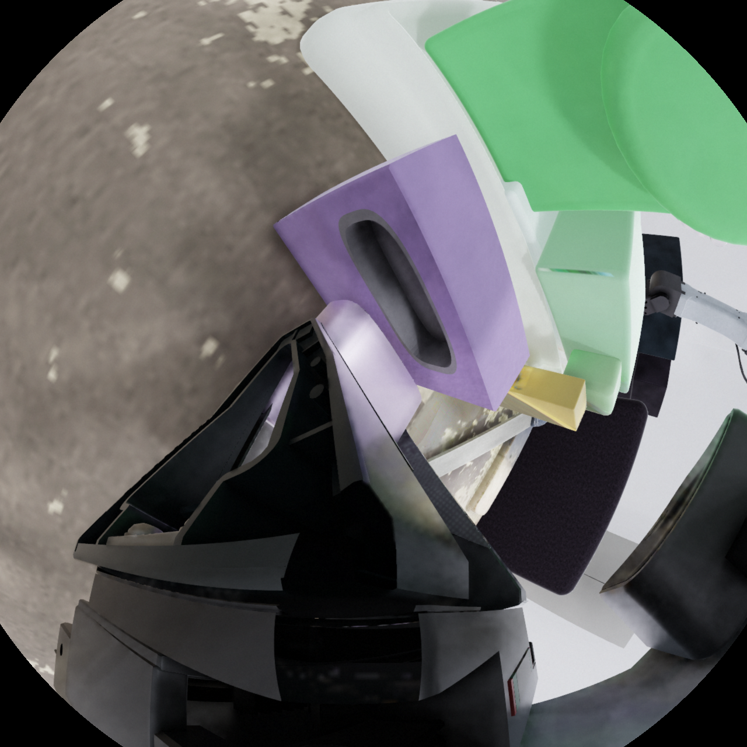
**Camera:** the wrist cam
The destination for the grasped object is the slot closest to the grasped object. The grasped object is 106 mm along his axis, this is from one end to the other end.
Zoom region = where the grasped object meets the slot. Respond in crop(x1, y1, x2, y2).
crop(230, 180, 510, 460)
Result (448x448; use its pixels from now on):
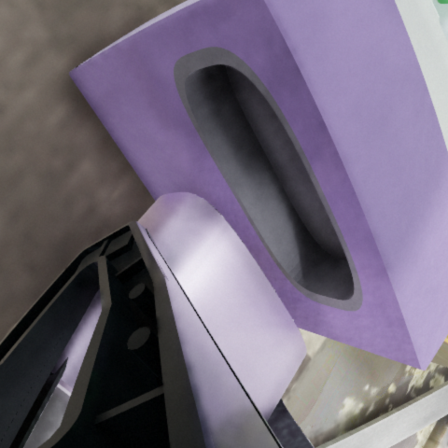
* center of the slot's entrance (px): (274, 195)
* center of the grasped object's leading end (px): (241, 279)
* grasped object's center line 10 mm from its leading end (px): (218, 312)
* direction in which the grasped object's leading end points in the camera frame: [0.52, -0.75, 0.42]
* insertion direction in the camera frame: [0.64, -0.70, 0.32]
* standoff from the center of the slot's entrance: 8.9 mm
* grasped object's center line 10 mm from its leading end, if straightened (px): (212, 309)
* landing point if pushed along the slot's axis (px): (265, 253)

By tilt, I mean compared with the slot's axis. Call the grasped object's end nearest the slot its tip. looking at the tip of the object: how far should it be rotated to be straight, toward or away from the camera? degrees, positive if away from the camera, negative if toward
-7°

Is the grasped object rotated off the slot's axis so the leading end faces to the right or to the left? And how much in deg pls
7 degrees left

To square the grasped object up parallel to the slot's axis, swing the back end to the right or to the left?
left

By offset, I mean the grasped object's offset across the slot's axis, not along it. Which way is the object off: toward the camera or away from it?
Away from the camera, 21.7 mm.
